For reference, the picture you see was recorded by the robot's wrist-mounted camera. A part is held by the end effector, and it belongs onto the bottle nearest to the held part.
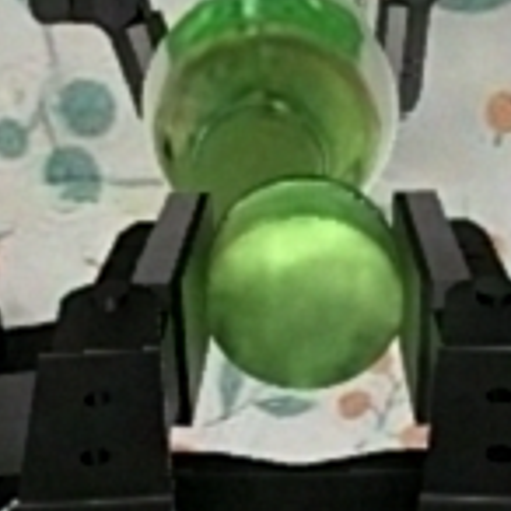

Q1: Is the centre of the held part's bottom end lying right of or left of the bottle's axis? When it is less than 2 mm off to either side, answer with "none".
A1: Right

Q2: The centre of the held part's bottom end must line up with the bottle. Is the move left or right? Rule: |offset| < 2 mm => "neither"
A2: Left

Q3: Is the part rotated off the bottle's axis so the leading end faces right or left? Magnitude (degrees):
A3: Left, 1°

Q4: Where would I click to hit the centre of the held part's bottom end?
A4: (303, 260)

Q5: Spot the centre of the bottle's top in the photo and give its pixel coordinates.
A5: (256, 197)

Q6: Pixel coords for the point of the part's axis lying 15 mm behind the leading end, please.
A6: (303, 303)

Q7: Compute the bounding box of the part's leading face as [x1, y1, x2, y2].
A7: [210, 173, 396, 341]

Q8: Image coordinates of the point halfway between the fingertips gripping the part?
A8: (303, 263)

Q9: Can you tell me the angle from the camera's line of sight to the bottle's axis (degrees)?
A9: 22°

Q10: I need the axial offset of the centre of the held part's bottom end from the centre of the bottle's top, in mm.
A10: 27.6 mm

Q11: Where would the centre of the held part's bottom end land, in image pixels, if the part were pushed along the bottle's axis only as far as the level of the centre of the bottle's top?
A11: (305, 199)
